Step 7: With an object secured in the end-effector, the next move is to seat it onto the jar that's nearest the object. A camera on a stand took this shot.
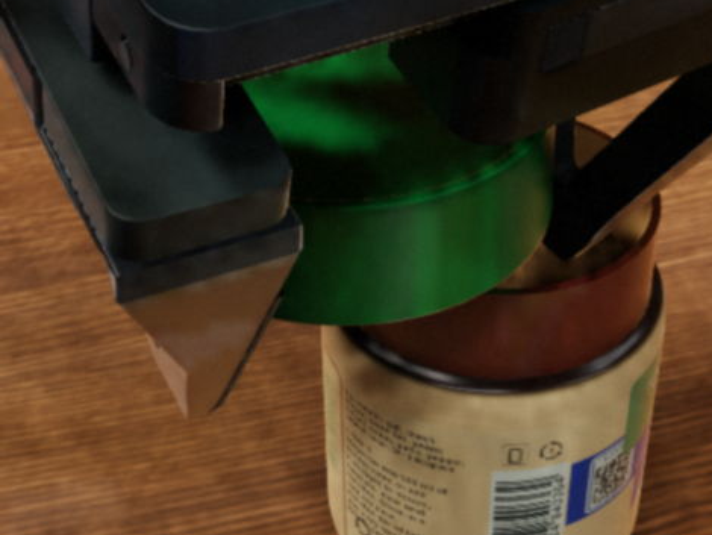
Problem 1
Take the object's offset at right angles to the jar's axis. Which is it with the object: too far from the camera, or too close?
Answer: Too close to the camera, 19.8 mm.

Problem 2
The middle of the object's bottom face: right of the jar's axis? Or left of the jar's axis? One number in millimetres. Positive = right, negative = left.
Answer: -25.4

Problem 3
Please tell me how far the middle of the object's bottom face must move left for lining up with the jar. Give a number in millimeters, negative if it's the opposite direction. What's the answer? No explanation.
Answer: -25.4

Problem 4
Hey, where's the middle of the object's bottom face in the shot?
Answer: [351, 194]

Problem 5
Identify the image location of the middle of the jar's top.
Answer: [498, 191]

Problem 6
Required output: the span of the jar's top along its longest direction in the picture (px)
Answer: 323 px

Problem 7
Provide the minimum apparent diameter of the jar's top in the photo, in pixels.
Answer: 187 px

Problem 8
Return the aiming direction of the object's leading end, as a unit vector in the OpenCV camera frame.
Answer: [-0.03, 0.81, 0.58]

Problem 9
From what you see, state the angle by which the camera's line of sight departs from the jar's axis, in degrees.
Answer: 54.9 degrees

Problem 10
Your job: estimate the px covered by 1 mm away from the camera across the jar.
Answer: 3.2

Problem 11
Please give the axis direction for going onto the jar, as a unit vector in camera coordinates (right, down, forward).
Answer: [-0.04, 0.82, 0.58]

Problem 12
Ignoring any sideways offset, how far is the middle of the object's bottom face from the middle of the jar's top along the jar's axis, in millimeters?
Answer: 12.6 mm

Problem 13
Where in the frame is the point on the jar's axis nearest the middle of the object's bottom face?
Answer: [502, 133]

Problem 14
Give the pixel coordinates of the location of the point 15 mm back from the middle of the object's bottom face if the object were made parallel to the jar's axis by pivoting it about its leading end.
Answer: [350, 117]

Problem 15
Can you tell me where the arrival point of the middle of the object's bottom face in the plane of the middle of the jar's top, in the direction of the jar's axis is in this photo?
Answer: [353, 255]
